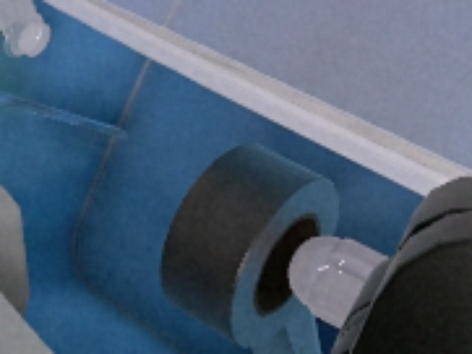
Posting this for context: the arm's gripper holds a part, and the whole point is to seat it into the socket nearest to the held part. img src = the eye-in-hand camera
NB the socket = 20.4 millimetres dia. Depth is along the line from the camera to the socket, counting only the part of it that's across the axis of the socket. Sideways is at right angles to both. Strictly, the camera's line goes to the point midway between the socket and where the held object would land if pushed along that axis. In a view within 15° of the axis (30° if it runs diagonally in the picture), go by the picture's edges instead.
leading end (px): (294, 257)
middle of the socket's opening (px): (288, 265)
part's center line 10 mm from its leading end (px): (340, 280)
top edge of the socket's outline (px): (313, 219)
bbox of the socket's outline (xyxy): [256, 218, 317, 311]
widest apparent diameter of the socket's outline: 104 px
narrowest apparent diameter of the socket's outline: 40 px
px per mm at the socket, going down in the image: 5.0
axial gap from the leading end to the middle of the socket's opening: 1.7 mm
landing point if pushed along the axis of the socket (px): (286, 253)
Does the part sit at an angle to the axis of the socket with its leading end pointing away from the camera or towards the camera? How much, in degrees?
10° towards
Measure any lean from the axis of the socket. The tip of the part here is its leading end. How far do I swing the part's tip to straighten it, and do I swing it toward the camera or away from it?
10°, away from the camera
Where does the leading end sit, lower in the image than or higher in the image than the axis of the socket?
higher
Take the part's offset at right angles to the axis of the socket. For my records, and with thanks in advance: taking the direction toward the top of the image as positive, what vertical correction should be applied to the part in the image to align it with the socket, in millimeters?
-2.0 mm
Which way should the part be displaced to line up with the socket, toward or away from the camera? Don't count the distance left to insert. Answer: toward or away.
away
